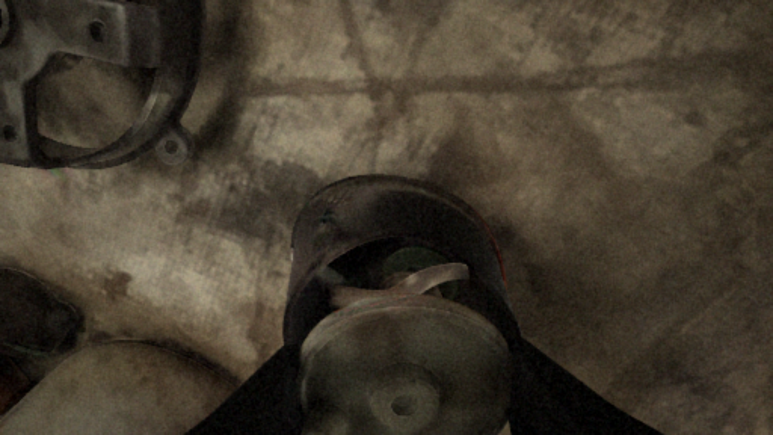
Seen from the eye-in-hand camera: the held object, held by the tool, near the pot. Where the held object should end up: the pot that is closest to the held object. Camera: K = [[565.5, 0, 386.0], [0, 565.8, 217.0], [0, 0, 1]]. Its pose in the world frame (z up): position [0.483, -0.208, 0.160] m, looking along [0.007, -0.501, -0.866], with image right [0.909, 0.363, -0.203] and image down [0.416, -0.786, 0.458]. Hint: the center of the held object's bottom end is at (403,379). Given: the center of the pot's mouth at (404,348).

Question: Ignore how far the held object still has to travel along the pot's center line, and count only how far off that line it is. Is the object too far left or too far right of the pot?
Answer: right
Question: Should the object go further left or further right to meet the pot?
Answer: left
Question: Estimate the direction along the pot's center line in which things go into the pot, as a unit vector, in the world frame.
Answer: [0.00, 0.00, -1.00]
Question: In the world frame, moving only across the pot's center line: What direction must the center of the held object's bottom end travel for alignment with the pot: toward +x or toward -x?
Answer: +x
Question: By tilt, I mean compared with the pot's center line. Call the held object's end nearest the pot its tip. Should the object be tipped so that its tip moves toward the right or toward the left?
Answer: Its tip should move toward the right.
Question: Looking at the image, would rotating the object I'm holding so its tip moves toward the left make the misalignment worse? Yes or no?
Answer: Yes
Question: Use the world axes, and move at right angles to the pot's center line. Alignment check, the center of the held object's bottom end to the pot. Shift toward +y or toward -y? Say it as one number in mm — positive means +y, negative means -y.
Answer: -24.3
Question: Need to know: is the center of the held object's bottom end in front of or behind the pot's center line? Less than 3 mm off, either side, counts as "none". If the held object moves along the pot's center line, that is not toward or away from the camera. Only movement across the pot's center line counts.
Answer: in front
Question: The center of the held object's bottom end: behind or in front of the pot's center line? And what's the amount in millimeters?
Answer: 24.4 mm in front
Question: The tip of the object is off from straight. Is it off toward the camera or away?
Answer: away
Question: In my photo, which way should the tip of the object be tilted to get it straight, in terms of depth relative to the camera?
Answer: Toward the camera
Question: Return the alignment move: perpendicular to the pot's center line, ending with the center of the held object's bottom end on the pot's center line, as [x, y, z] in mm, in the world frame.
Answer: [3.2, -24.3, 0.0]
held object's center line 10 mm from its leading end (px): (406,415)
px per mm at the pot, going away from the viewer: 2.7
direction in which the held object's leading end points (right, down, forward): [-0.03, -0.41, 0.91]
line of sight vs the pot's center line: 42°
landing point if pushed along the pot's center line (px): (428,281)
